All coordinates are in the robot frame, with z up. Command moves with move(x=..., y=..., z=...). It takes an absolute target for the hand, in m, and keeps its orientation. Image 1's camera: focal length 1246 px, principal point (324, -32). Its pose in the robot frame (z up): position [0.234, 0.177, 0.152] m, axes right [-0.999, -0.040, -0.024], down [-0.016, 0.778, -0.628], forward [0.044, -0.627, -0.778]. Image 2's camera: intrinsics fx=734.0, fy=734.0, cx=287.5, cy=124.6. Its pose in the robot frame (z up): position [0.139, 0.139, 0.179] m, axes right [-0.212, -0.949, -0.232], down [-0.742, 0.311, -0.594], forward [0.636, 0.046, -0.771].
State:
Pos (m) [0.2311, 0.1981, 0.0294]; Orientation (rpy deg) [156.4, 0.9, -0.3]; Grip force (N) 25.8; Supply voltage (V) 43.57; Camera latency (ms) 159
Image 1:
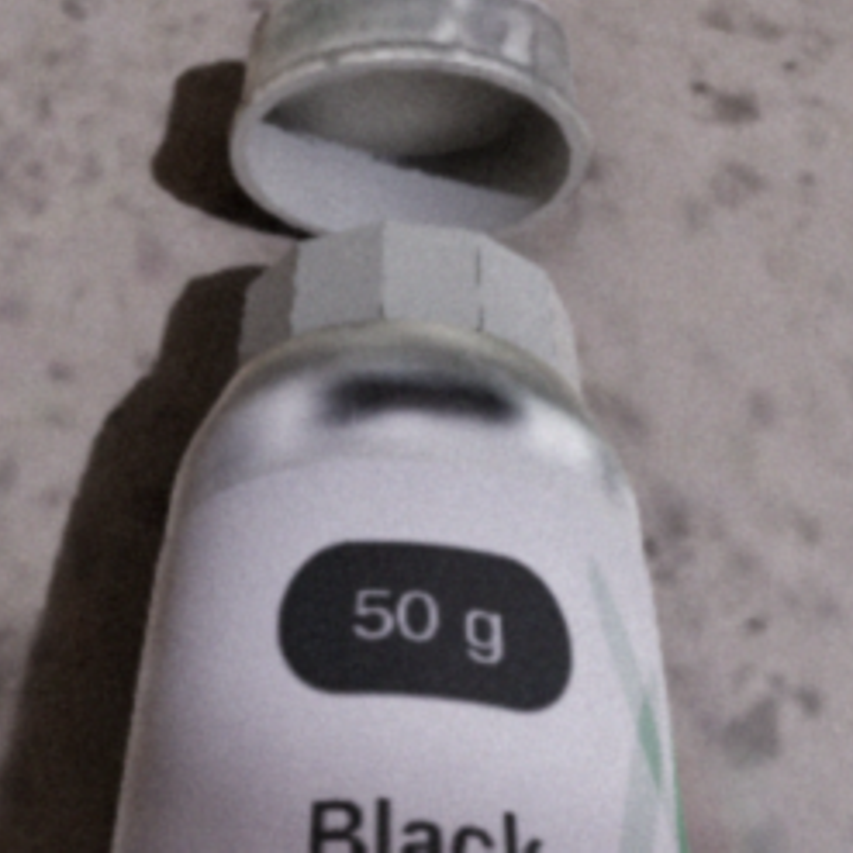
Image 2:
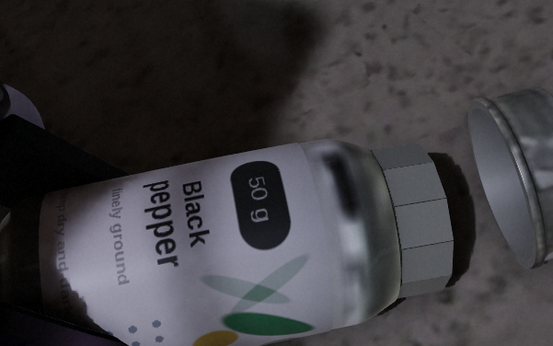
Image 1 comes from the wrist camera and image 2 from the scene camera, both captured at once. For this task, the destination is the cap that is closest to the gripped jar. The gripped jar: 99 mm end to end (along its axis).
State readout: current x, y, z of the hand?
[0.2311, 0.1981, 0.0294]

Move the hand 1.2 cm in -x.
move(x=0.2191, y=0.1981, z=0.0294)
